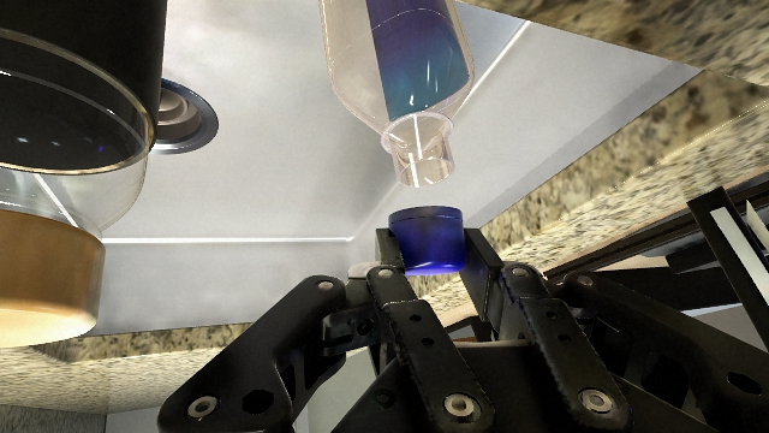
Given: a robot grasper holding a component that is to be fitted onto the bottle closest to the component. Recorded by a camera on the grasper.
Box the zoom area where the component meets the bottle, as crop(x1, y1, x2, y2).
crop(320, 100, 530, 310)
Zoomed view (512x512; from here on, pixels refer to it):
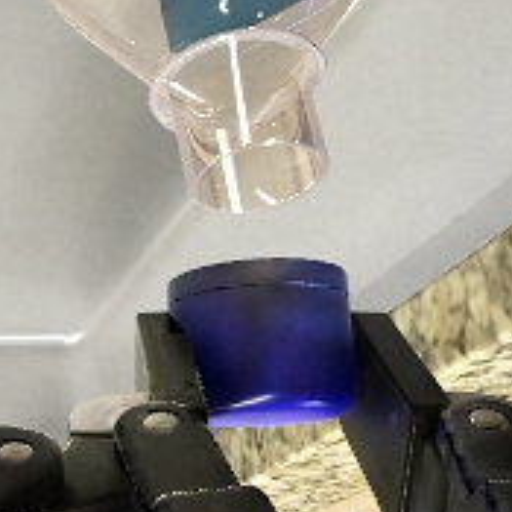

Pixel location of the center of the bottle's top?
(258, 178)

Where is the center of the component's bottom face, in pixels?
(256, 281)

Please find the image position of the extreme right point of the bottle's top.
(330, 161)

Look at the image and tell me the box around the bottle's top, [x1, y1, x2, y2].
[187, 138, 328, 213]

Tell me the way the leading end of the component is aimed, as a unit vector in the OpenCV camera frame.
[-0.04, -0.97, 0.24]

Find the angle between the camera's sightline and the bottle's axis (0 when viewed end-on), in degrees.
62.0

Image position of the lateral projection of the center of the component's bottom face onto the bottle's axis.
(279, 271)

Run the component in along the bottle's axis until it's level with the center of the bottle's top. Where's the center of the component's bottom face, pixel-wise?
(236, 189)

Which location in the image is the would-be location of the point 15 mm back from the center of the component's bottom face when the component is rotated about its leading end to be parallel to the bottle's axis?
(274, 363)

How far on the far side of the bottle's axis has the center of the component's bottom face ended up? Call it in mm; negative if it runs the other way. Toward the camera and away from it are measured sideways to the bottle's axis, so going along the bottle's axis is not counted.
2

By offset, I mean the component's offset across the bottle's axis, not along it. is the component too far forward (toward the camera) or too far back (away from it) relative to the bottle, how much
too far back, 2 mm

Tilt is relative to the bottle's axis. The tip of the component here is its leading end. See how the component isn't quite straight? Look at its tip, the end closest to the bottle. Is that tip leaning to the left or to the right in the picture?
Right

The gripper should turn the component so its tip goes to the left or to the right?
So the tip goes to the left.

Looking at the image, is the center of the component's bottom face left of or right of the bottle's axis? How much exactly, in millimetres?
4 mm left

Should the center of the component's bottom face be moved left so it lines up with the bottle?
No

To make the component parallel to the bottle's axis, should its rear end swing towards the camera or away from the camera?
Towards

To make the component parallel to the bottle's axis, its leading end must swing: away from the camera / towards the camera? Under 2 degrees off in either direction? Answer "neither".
Away
